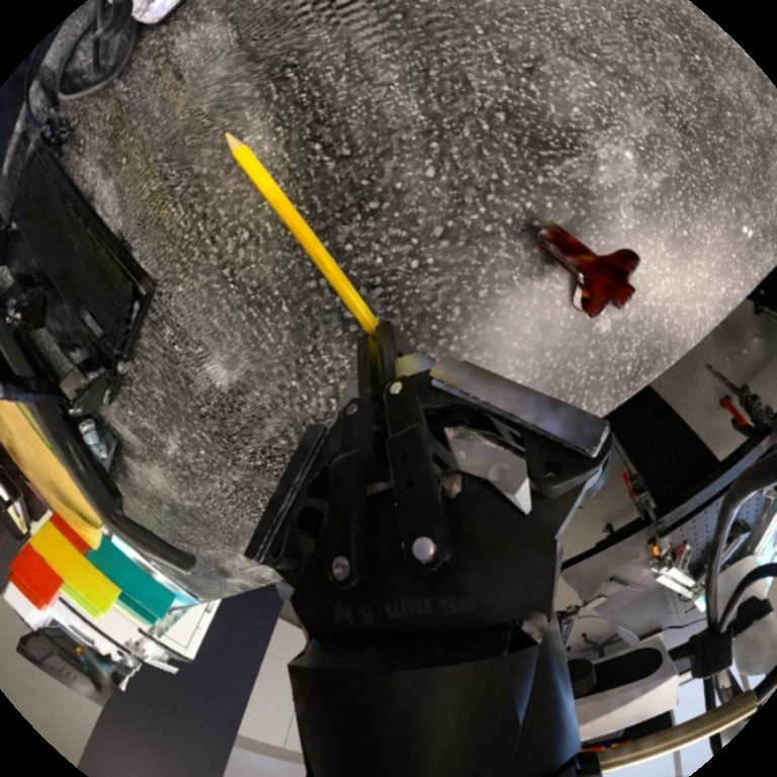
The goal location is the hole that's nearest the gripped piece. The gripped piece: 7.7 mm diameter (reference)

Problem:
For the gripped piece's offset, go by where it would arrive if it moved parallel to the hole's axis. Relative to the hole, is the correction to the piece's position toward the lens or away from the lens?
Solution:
Toward the lens
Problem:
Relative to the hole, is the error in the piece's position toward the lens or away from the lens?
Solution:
Away from the lens
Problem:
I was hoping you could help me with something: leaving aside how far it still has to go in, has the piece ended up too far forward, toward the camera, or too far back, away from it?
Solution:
back
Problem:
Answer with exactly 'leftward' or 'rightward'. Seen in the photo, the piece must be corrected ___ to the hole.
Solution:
leftward
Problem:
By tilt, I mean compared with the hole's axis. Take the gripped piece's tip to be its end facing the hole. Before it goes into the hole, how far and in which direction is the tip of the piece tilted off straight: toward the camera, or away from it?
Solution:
9° away from the camera
